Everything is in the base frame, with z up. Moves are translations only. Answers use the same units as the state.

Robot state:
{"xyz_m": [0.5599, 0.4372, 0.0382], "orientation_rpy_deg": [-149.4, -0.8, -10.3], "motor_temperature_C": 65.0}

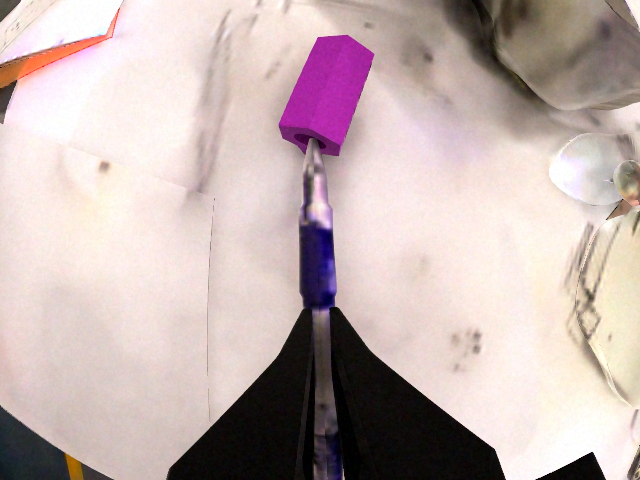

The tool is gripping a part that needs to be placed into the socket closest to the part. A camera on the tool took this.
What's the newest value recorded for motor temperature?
65.0 C
